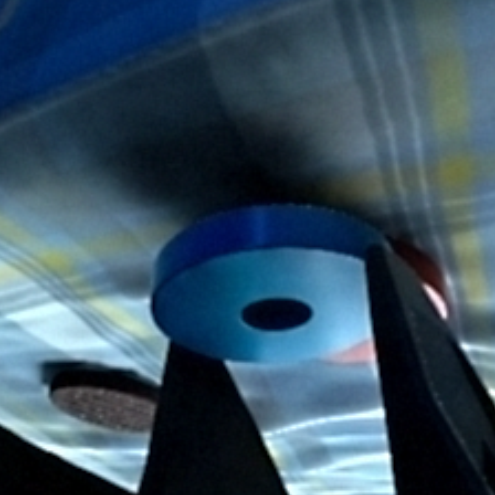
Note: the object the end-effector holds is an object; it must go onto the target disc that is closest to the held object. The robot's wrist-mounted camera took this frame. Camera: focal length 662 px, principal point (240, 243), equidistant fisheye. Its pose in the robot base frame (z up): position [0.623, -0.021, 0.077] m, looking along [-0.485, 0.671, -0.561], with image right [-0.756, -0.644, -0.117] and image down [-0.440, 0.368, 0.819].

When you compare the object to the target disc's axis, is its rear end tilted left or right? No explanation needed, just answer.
right

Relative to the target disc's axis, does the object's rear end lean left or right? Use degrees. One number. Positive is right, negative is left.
7.7

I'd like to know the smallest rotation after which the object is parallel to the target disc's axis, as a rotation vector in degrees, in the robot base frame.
[-4, 6, 0]

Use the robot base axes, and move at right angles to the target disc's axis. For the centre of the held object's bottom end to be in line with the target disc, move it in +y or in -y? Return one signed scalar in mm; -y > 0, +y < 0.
-6.1

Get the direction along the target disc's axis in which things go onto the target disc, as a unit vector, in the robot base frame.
[0.00, 0.00, -1.00]

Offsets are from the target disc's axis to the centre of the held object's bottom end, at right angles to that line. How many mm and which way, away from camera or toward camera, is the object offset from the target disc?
22.2 mm toward the camera.

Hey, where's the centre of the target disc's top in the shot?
(343, 319)

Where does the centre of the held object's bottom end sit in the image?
(273, 276)

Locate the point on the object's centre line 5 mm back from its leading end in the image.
(275, 300)

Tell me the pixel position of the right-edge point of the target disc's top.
(446, 325)

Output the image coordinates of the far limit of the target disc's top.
(336, 362)

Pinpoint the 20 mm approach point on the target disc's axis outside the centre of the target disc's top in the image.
(338, 406)

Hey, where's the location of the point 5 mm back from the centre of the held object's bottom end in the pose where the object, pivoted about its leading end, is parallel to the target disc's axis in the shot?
(271, 299)

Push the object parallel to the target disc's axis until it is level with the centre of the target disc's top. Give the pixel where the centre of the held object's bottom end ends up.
(275, 258)
